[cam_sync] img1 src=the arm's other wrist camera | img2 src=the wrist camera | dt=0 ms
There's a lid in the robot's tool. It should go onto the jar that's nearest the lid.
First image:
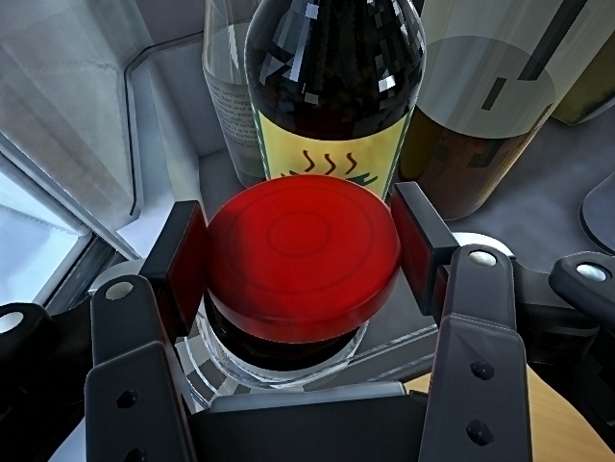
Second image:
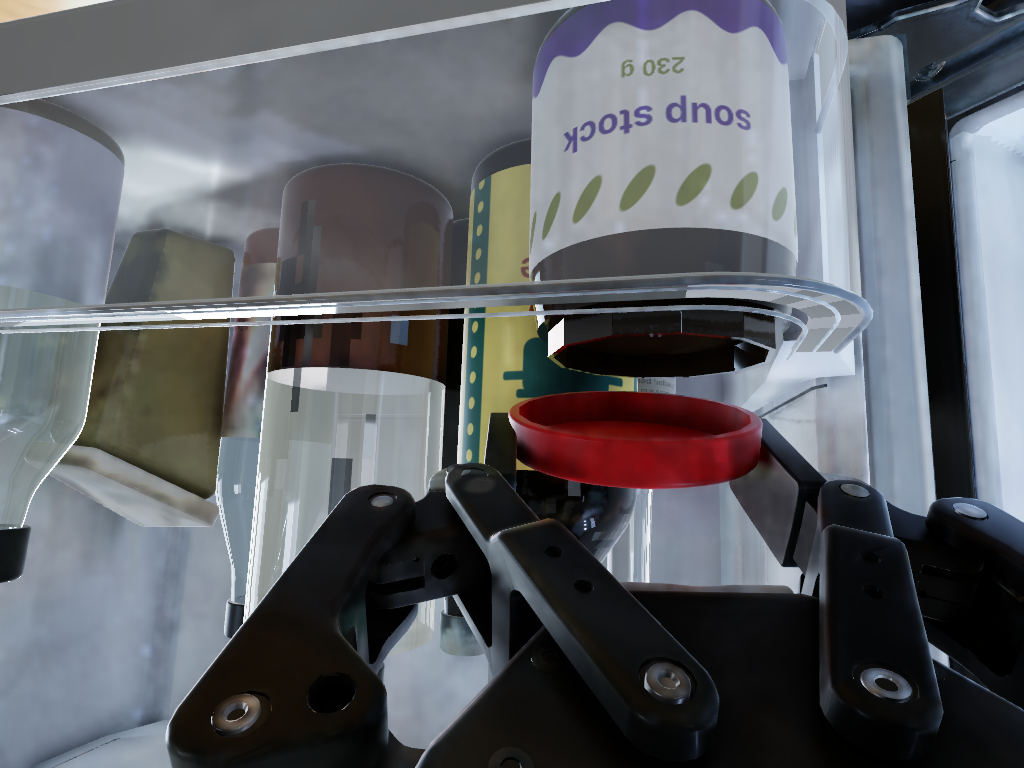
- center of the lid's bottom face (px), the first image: (301, 255)
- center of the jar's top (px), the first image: (284, 276)
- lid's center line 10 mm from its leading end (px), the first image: (299, 235)
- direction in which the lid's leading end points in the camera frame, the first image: [0.08, 0.70, 0.71]
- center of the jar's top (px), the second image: (658, 360)
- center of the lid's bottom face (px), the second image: (630, 411)
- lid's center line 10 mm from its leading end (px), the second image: (629, 448)
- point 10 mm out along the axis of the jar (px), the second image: (657, 398)
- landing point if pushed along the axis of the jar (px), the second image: (631, 360)
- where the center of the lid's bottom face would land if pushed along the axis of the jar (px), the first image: (302, 270)
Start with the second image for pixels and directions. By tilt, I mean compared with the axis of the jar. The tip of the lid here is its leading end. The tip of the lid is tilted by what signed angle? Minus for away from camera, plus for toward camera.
+18°
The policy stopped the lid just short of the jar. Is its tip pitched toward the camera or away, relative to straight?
Its tip is pitched toward the camera.
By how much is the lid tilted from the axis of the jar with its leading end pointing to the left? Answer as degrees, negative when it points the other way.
-1
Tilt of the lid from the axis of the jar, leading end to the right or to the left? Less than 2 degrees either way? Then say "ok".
ok
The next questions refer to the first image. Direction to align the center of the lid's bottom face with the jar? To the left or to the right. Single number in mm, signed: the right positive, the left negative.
-6.7
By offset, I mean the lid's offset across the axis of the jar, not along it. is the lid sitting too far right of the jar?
yes
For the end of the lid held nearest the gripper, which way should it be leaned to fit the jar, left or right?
right
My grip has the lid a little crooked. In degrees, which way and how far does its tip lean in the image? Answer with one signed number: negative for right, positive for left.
-2°
